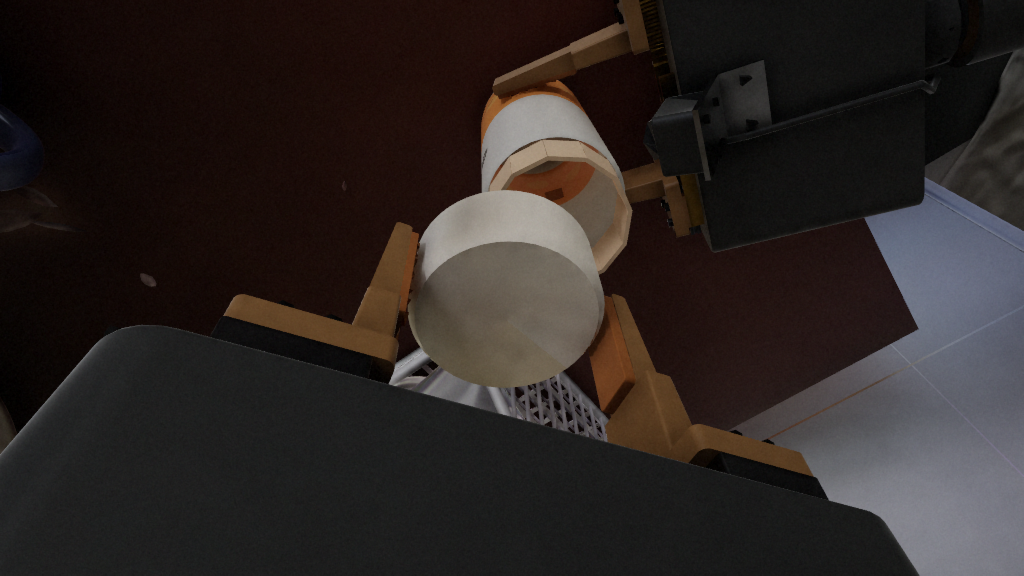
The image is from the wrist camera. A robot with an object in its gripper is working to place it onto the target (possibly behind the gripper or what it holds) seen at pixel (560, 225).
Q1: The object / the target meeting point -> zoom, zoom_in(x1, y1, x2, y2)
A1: zoom_in(270, 0, 690, 420)
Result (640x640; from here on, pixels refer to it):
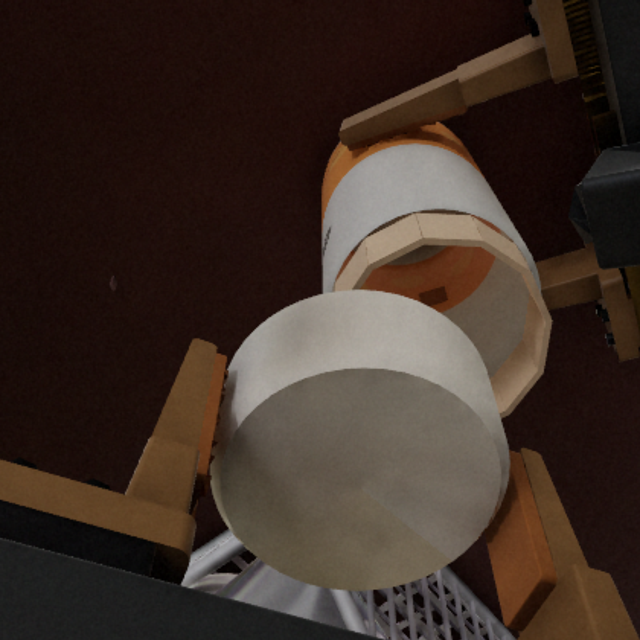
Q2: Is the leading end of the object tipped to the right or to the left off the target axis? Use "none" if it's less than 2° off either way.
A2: none
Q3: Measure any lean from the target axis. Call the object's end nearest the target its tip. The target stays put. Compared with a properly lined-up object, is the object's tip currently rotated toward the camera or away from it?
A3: The tip is rotated 5° toward the camera.
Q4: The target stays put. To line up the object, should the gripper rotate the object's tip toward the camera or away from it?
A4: Rotate the tip 5° away from the camera.
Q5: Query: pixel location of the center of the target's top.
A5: [442, 343]
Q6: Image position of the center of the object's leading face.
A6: [356, 413]
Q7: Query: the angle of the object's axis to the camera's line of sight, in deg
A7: 34
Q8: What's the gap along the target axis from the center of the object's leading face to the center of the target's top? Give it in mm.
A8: 28.3 mm
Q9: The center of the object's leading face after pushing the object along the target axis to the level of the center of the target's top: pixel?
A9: [352, 350]
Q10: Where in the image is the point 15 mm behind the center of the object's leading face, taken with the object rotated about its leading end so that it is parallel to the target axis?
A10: [359, 454]
